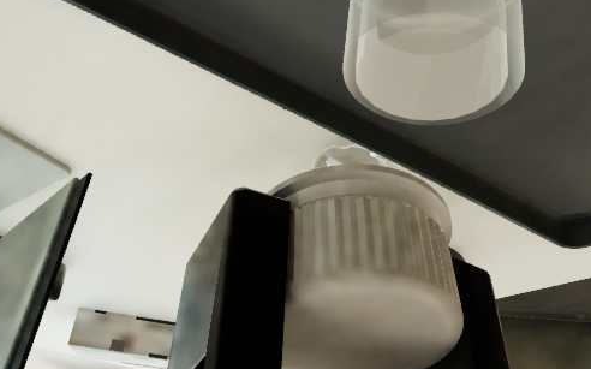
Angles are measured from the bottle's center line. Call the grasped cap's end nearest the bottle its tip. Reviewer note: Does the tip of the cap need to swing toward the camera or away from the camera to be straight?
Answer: The tip needs to swing 14° toward the camera.
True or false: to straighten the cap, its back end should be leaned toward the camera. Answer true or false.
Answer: false
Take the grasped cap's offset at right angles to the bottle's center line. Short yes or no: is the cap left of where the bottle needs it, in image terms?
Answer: Yes
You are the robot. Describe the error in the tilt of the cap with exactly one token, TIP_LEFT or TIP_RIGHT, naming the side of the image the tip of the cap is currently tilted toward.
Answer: TIP_LEFT
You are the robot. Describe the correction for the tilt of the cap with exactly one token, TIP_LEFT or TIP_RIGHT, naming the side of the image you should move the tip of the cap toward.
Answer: TIP_RIGHT
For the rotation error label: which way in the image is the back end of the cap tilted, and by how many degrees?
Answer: Right, 9°
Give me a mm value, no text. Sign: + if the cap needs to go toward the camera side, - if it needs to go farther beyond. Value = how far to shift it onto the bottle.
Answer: 1.9
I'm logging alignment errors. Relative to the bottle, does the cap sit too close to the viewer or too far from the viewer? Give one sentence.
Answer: It sits too far from the viewer.
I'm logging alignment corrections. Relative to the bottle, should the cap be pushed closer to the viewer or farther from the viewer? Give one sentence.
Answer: It should be pushed closer to the viewer.
